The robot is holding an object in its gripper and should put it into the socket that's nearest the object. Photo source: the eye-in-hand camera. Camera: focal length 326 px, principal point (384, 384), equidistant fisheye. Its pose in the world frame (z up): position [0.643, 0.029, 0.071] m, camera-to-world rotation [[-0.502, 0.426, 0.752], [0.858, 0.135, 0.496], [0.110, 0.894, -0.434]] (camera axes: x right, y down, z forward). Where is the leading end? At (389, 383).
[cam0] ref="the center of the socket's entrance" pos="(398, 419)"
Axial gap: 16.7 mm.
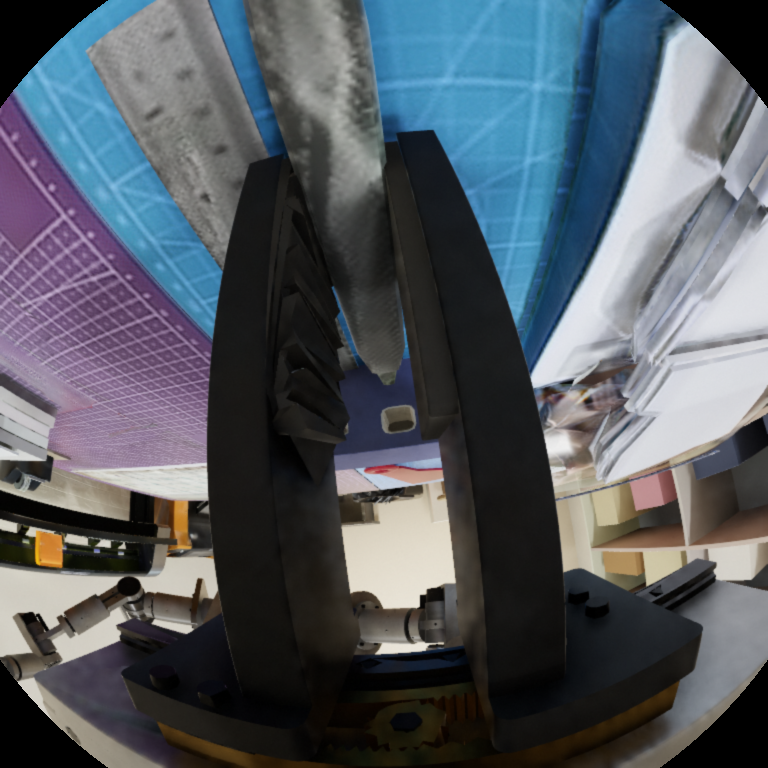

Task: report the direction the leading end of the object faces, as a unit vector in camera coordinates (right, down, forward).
[0.11, 0.41, 0.91]

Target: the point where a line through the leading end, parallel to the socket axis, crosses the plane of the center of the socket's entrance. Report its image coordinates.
(393, 400)

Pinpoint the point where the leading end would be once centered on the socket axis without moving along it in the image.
(394, 404)

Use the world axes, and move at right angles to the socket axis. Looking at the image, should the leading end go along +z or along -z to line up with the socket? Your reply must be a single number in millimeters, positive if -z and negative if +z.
-8.2

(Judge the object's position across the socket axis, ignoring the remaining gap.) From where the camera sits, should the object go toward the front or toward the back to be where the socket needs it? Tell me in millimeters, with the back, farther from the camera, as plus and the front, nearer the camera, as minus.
-8.3 mm

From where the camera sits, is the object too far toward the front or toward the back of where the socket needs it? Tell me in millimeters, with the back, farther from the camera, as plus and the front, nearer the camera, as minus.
+8.3 mm

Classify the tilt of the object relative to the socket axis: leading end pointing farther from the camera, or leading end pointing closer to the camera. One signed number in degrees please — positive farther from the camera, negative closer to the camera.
1

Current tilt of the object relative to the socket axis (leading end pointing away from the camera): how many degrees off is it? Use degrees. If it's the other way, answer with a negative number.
1

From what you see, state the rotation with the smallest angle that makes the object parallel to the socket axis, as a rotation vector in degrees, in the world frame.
[1, -1, 1]

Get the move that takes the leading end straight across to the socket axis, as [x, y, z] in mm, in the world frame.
[-0.5, 0.6, 8.2]

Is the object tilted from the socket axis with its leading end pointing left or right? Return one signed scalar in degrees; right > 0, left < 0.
-1

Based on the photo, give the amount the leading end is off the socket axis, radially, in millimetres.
8.3 mm
